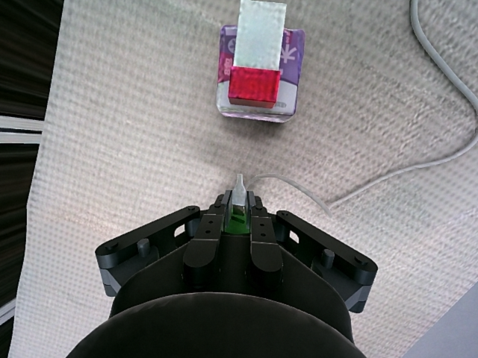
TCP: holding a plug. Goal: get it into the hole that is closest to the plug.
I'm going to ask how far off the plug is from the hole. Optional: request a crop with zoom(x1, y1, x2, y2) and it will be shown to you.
zoom(200, 140, 300, 240)
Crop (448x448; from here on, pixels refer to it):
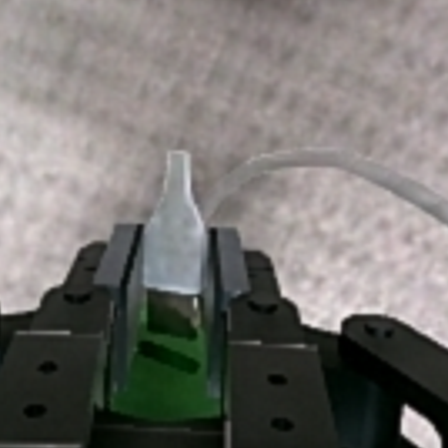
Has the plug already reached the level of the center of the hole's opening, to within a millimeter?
No
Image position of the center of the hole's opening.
(167, 356)
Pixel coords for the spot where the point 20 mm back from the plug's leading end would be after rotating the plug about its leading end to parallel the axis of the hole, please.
(195, 257)
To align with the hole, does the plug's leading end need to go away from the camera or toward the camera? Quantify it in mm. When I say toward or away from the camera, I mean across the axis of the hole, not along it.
1.9 mm toward
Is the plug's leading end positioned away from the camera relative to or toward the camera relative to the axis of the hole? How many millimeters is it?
1.9 mm away
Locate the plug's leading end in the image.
(172, 333)
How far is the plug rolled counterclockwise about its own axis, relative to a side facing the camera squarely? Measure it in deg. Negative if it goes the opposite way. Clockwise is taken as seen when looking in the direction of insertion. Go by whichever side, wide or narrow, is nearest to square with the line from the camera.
-19.1
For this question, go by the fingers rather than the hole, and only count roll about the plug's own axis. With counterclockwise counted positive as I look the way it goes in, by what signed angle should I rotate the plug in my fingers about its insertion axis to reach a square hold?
18.0°
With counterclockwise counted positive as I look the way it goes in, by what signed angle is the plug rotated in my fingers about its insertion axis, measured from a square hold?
-18.0°
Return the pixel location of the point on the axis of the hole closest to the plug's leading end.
(173, 337)
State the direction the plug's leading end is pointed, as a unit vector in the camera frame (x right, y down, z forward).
[-0.03, 0.98, 0.20]
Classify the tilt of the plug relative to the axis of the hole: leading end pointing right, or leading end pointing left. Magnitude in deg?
13.8° right
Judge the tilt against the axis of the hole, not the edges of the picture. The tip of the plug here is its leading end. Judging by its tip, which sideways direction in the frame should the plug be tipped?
Left
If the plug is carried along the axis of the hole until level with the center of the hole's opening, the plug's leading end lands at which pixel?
(167, 352)
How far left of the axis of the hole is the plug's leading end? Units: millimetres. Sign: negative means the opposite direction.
+0.3
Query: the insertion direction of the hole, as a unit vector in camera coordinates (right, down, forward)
[-0.27, 0.94, 0.22]
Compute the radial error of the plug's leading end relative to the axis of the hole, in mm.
2.0
